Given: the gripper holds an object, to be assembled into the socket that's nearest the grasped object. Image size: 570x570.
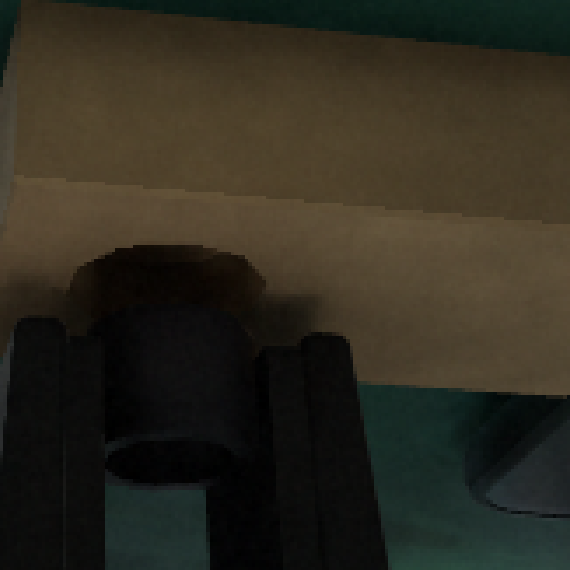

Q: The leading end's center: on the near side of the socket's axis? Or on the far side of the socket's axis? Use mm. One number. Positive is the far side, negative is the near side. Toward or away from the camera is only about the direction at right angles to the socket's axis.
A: 3.9
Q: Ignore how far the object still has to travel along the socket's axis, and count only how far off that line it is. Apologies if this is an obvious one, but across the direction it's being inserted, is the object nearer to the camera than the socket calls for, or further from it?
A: further
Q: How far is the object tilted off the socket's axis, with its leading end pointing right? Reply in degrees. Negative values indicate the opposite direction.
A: -1
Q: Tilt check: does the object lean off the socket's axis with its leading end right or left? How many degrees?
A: 1 degree left
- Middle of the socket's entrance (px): (166, 289)
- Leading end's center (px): (165, 338)
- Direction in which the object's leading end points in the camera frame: [-0.02, -0.79, 0.61]
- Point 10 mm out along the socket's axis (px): (169, 403)
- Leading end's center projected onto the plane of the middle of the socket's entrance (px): (164, 308)
